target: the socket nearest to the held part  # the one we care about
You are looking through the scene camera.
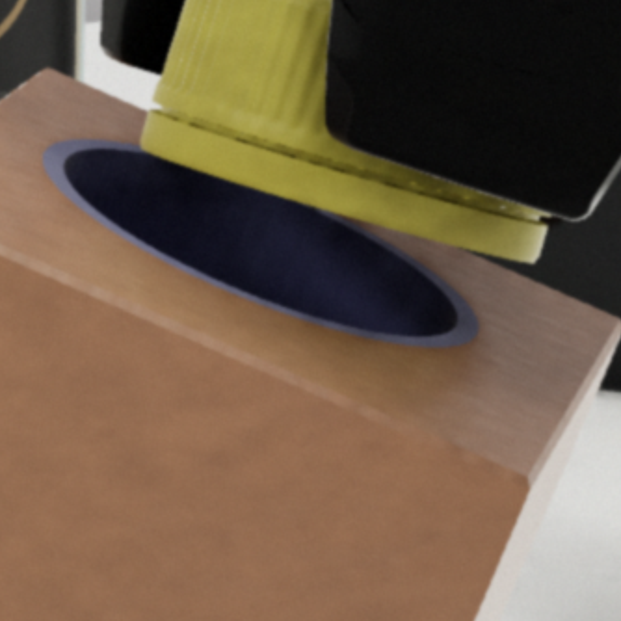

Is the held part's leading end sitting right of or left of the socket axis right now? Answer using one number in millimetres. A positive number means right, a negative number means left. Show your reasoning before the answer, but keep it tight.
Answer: Leading end at (337, 205), socket at (261, 241)
Gap along the axis ≈ 5.1 mm
Pushed straight in, it lands at (312, 266)
Its miss has a component of 56.6 px right
Scale that way ≈ 13.45 px/mm
Offset = 56.6 / 13.45 = 4.2 mm
Answer: +4.2
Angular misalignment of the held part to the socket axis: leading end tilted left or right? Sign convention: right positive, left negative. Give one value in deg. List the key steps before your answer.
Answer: Leading end at (337, 205)
10 mm back along its center line: (375, 75)
If it were straight, that would be at (388, 82)
The difference has a component of 14.8 px left
At about 13.52 px/mm, that's 14.8 / 13.52 = 1.1 mm
Its back end leans asin(1.1 / 10) = 6° that way, so its leading end points right
Answer: +6
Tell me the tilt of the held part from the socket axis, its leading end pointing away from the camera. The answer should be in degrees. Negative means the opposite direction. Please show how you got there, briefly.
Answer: If it were straight, the held part would be seen about 77° from end-on
It's seen about 88° from end-on
Its back end leans 88 - 77 = 11° away from the camera, so its leading end points towards the camera
Answer: -11
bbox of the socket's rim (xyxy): [63, 149, 456, 336]
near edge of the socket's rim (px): (240, 290)
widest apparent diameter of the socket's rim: 423 px
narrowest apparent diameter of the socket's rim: 103 px
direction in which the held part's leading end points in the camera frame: [-0.28, 0.96, -0.03]
